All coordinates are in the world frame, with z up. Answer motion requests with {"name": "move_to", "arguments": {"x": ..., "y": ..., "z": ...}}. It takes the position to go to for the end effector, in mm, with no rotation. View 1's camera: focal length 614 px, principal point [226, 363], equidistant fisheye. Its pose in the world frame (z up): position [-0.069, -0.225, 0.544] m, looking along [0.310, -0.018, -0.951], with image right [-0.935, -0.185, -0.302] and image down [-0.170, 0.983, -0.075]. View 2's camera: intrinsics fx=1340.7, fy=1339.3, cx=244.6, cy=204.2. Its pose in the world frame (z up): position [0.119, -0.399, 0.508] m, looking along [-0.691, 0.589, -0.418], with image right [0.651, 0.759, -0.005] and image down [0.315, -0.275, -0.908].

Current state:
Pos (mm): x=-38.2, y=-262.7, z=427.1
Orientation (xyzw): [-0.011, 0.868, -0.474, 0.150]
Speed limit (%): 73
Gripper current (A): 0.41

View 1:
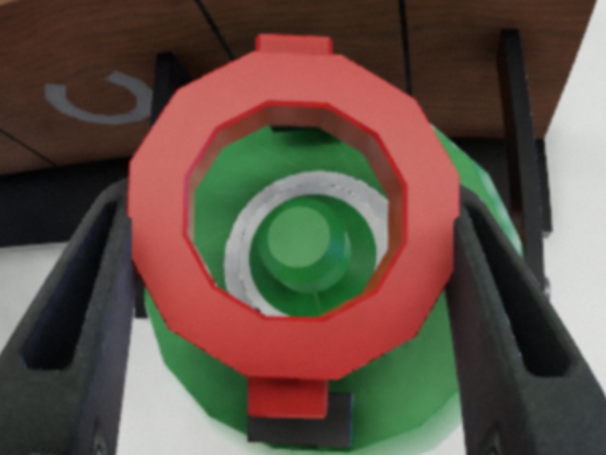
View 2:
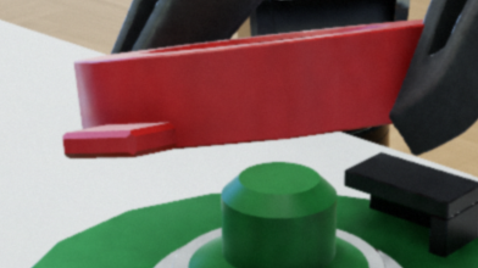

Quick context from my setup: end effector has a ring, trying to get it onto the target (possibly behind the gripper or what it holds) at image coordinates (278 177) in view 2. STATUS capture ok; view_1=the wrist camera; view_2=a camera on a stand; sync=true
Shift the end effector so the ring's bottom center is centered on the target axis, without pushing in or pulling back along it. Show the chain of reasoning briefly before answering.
Now at x=-38.2, y=-262.7, z=427.1
Move by x=0.4, y=0.7, z=0.0
x: -38.2 + 0.4 = -37.8
y: -262.7 + 0.7 = -262.0
z: 427.1 + 0.0 = 427.1
=> {"name": "move_to", "arguments": {"x": -37.8, "y": -262.0, "z": 427.1}}
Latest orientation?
[-0.011, 0.868, -0.474, 0.150]
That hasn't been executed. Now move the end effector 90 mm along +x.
{"name": "move_to", "arguments": {"x": 51.8, "y": -262.7, "z": 427.1}}
